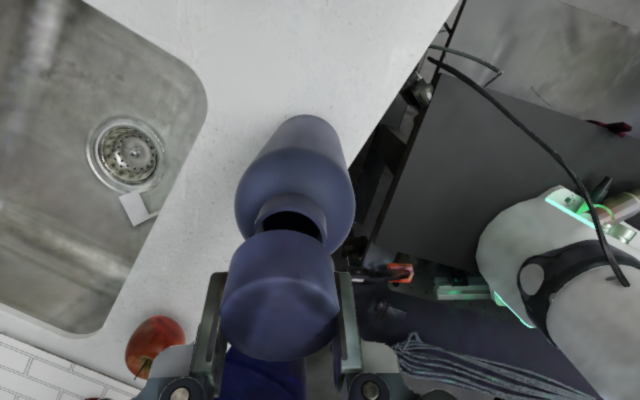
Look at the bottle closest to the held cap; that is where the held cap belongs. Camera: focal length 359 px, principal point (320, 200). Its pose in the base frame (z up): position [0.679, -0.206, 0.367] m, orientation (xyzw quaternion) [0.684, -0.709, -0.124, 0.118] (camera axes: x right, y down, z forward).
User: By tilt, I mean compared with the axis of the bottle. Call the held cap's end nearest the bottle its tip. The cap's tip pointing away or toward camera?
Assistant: toward
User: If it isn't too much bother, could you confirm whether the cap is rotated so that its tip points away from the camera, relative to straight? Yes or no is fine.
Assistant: No
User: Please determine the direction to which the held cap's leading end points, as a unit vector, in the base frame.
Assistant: [0.20, 0.05, -0.98]
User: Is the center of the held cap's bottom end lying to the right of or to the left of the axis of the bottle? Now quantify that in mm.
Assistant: left, 0.3 mm
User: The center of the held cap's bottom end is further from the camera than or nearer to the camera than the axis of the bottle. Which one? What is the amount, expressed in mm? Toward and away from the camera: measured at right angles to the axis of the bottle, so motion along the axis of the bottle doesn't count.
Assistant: further, 0.2 mm
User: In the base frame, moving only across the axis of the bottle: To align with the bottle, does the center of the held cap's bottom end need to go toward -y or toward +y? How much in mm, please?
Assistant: -y, 0.3 mm
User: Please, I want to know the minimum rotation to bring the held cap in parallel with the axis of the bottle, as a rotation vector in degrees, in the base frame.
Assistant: [-3, 11, 0]
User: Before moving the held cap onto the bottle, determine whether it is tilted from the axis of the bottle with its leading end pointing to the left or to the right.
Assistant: left
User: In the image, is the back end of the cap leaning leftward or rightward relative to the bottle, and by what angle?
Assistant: Rightward, 5.6°
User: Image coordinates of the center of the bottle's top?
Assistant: (288, 242)
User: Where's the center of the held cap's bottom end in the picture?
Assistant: (282, 270)
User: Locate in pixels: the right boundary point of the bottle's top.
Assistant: (326, 249)
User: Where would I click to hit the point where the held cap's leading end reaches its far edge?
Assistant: (274, 306)
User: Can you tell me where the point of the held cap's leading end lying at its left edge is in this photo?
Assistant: (229, 264)
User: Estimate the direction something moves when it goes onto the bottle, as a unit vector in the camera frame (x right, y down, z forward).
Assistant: [0.00, -0.34, 0.94]
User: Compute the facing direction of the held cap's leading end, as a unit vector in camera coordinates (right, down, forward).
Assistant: [-0.06, -0.52, 0.85]
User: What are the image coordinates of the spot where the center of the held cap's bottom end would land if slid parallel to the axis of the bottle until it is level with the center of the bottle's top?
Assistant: (287, 243)
